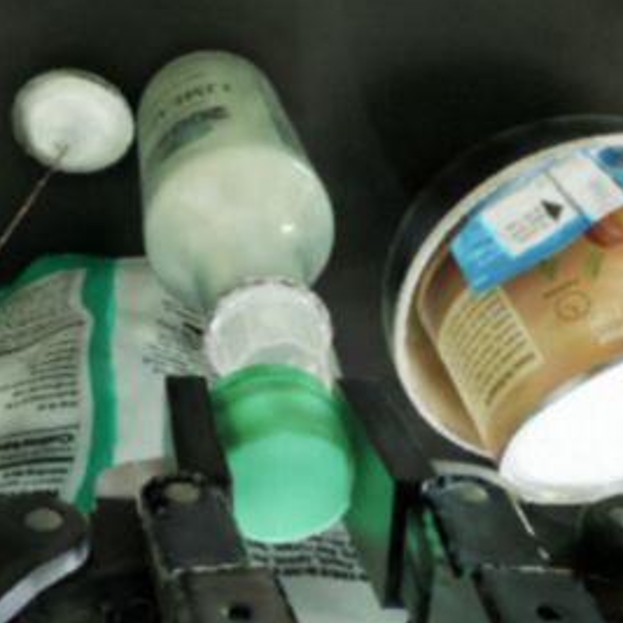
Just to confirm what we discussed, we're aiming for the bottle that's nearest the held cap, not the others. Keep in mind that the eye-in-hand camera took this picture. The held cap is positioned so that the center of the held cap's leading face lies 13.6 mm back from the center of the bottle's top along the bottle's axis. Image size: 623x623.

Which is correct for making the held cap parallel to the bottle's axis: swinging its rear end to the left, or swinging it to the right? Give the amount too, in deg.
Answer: 0°
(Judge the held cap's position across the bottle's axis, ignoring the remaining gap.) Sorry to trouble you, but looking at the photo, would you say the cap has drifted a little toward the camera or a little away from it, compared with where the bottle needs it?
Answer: toward
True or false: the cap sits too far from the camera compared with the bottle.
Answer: False
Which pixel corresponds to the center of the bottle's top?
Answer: (279, 382)
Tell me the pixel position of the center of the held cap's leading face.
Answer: (265, 420)
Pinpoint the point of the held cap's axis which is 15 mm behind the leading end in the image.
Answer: (279, 476)
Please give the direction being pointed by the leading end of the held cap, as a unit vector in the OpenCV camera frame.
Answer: [-0.01, -0.47, 0.88]
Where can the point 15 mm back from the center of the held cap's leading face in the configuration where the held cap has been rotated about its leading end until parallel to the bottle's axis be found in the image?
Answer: (278, 474)
